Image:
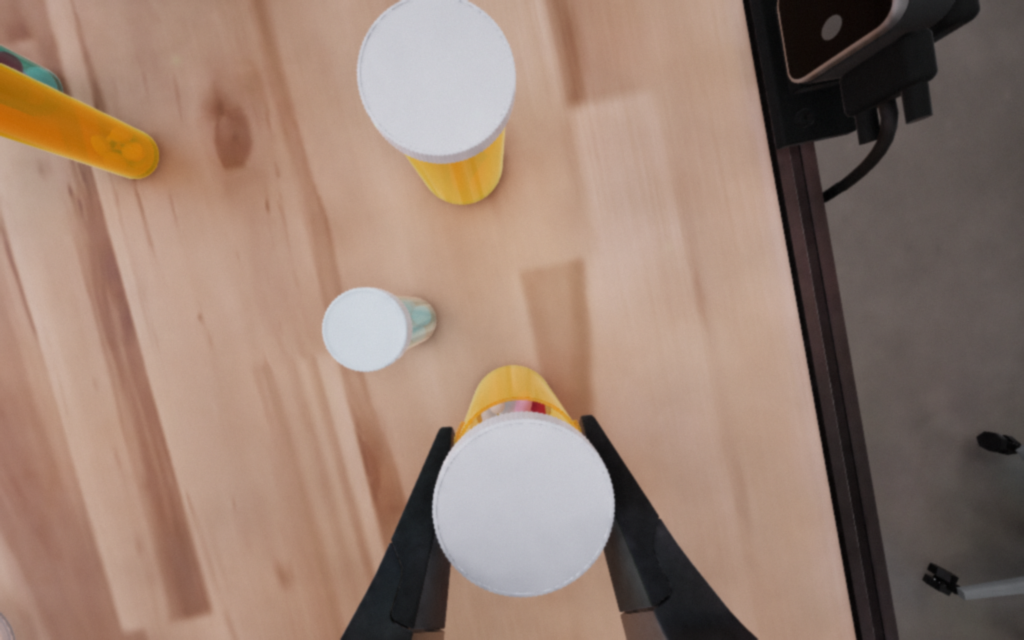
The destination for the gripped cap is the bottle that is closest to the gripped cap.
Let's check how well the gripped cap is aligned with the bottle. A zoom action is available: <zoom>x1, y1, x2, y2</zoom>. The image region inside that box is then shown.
<zoom>360, 300, 700, 640</zoom>
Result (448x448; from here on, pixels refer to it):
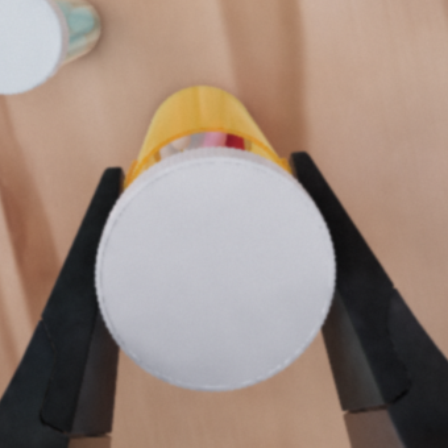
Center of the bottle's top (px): [211, 215]
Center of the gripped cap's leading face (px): [214, 258]
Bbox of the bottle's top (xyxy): [122, 128, 298, 300]
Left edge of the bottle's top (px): [122, 226]
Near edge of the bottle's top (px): [200, 127]
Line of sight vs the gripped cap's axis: 29°
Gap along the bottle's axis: 15.4 mm
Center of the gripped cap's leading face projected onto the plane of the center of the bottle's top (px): [210, 223]
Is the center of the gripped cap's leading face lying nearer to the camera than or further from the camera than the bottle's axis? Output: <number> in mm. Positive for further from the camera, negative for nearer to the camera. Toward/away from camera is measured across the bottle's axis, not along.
1.9
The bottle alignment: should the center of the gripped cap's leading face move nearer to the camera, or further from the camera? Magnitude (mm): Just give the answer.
Nearer, 1.9 mm
